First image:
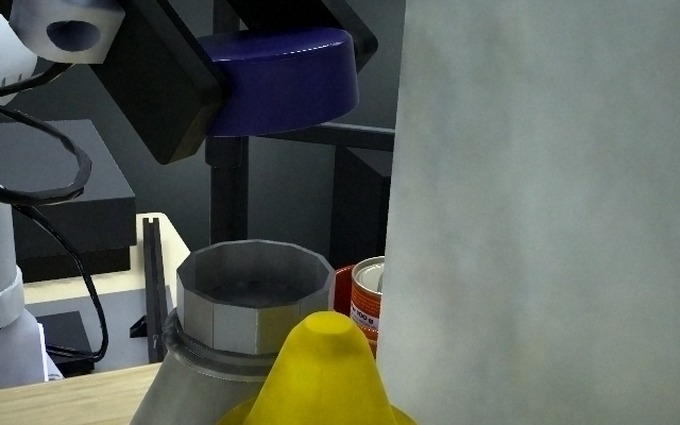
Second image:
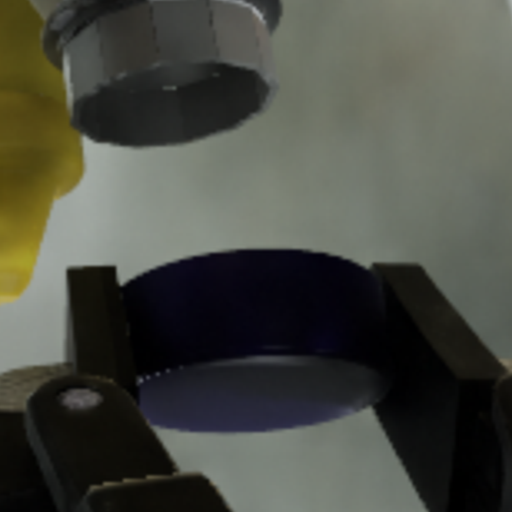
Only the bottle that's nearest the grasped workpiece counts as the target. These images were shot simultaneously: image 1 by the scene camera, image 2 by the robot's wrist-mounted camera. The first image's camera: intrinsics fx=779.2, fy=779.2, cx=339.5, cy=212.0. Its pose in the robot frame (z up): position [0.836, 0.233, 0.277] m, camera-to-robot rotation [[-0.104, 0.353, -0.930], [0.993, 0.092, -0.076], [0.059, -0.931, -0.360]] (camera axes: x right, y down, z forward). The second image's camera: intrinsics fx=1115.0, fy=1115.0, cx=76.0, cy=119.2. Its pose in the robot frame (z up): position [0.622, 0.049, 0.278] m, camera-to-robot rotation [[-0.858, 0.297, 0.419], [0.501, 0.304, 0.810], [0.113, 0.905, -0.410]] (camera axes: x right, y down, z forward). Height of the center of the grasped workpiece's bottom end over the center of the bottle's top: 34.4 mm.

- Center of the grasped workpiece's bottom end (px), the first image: (263, 109)
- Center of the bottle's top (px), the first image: (257, 270)
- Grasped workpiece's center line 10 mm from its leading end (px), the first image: (257, 62)
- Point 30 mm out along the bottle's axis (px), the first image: (260, 137)
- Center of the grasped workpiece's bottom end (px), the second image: (242, 303)
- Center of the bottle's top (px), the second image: (173, 107)
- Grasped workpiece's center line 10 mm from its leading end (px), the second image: (249, 369)
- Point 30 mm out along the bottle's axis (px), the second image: (203, 284)
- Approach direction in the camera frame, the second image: [-0.11, -0.91, 0.41]
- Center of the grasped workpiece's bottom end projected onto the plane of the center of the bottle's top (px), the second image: (205, 94)
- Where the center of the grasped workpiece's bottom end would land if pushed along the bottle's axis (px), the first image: (259, 259)
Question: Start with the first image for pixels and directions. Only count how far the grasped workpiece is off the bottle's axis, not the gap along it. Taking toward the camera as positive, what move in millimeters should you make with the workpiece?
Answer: 5.9 mm
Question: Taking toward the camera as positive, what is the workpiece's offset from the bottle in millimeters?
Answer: -5.9 mm
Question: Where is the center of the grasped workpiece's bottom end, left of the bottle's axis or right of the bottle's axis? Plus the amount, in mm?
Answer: 0.5 mm right
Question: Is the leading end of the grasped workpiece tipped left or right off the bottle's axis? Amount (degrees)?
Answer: 8° right
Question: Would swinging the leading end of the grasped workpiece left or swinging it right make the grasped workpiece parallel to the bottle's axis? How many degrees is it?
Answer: 8° left
